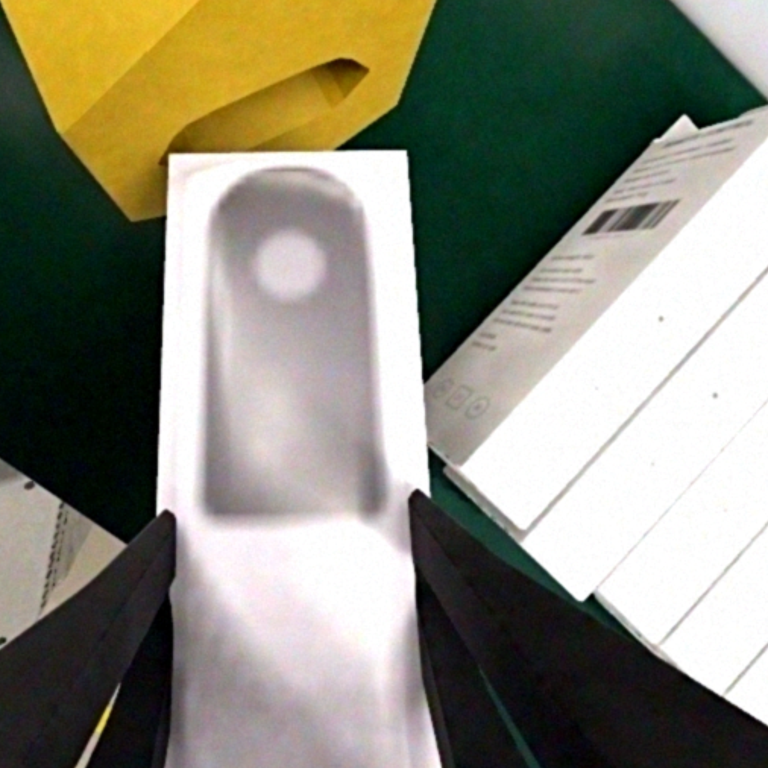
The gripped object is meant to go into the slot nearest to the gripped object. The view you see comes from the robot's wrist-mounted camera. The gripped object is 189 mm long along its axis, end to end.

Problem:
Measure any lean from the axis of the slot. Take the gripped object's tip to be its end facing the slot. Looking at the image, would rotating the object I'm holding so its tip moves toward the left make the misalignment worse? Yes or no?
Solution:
No
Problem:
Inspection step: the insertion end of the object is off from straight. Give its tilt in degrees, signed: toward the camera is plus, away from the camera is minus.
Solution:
-7°
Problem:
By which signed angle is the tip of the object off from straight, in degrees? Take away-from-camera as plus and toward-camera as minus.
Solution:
+7°
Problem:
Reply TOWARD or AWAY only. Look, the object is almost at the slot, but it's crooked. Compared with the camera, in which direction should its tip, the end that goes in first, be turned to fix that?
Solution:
TOWARD
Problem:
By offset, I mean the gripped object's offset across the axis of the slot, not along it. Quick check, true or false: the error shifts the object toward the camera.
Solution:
True
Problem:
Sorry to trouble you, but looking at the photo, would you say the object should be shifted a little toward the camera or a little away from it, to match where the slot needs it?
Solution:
away
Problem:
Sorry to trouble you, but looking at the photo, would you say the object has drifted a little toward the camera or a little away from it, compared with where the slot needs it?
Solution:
toward
